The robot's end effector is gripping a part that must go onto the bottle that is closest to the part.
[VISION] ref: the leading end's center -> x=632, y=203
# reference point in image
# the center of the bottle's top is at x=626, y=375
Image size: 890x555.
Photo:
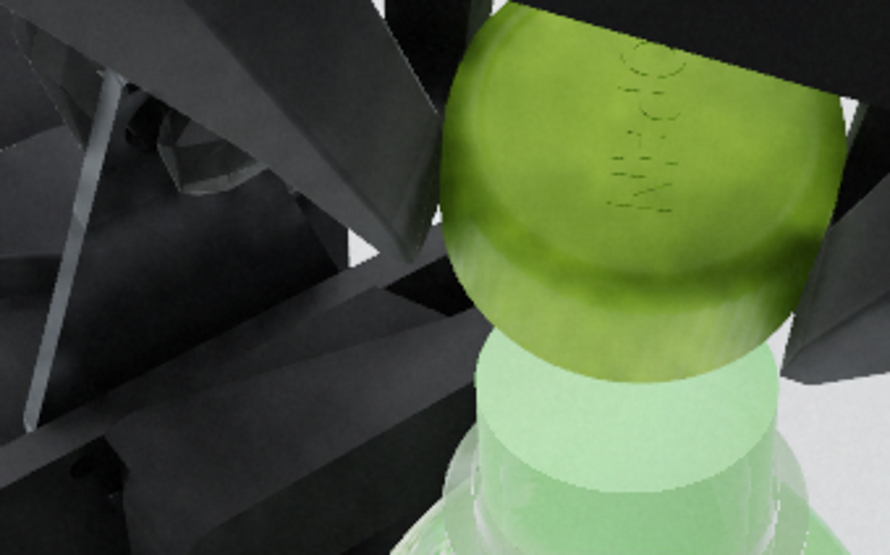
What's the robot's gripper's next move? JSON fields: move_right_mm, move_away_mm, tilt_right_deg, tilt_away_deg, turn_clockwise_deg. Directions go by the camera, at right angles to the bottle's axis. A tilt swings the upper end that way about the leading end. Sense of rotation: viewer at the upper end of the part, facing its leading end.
{"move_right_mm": -0.1, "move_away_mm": 0.4, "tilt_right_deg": -4, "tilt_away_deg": 22, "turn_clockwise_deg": 0}
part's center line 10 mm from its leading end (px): x=643, y=141
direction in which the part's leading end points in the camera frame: [-0.02, 0.52, 0.86]
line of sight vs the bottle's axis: 44°
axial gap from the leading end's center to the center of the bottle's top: 19.5 mm
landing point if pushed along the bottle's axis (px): x=627, y=379
